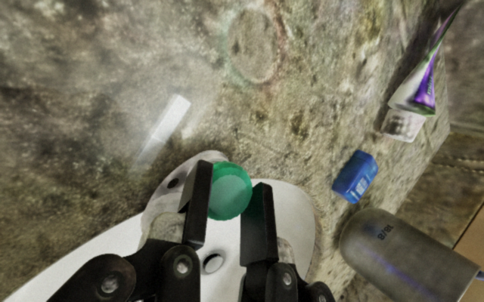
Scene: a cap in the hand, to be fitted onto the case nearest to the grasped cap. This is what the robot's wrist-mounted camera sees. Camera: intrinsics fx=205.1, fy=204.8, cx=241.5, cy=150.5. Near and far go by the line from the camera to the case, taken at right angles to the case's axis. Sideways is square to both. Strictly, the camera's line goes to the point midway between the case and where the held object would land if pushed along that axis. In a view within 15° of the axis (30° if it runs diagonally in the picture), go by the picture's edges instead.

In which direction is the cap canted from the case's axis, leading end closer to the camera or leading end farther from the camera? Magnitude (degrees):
Farther, 14°
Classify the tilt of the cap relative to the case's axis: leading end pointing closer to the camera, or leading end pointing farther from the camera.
Farther
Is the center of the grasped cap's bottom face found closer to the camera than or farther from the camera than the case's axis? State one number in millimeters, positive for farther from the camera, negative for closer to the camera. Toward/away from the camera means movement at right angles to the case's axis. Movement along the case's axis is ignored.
3
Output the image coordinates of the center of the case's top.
(214, 179)
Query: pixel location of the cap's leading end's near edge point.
(203, 168)
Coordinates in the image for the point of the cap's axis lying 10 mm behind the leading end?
(228, 195)
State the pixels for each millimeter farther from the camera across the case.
1.4
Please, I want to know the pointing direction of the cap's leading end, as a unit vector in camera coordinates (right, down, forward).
[-0.40, -0.16, 0.90]
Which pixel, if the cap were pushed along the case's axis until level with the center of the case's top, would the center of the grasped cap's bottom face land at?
(216, 183)
